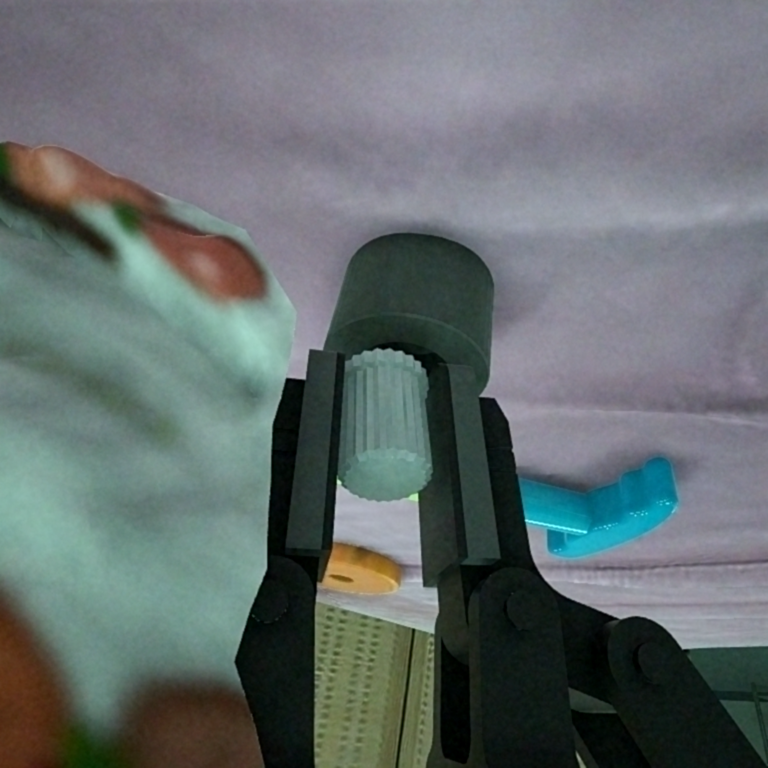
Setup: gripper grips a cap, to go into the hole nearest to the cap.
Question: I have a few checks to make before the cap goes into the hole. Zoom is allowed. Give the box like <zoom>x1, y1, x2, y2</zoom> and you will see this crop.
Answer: <zoom>280, 190, 610, 520</zoom>
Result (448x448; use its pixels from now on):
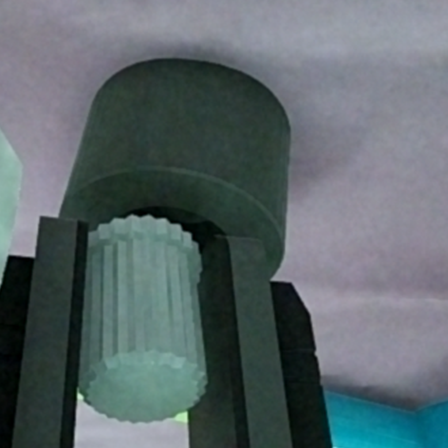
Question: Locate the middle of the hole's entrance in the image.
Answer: x=168, y=247
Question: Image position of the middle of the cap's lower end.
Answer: x=138, y=260
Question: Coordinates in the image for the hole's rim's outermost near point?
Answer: x=177, y=207
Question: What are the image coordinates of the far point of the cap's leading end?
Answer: x=133, y=300
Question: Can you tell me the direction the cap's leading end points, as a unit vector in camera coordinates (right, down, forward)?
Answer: [-0.03, -0.73, 0.68]
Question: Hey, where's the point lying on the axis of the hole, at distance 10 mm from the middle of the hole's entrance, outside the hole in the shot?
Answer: x=160, y=296
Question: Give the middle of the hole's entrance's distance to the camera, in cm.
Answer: 11.5 cm
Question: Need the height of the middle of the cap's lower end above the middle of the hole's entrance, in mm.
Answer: 10.2 mm
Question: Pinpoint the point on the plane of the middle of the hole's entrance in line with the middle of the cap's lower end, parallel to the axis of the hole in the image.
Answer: x=148, y=207
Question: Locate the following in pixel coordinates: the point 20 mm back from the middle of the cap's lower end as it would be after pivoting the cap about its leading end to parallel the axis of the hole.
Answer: x=113, y=382
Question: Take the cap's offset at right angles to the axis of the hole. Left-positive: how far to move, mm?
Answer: -4.4 mm
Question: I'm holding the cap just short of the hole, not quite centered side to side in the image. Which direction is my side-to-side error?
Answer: Leftward.
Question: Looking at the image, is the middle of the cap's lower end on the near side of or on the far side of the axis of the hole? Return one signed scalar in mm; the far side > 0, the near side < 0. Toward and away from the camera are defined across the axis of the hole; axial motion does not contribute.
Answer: -9.5
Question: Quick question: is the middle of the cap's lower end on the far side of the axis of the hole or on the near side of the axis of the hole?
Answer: Near side
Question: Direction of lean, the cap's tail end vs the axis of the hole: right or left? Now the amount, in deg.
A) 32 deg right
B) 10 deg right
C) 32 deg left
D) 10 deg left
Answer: B
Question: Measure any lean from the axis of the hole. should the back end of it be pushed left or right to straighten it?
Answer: left
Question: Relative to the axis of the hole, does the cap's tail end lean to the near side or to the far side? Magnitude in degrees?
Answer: Near side, 10 deg
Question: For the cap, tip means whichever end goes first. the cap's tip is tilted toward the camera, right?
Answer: no
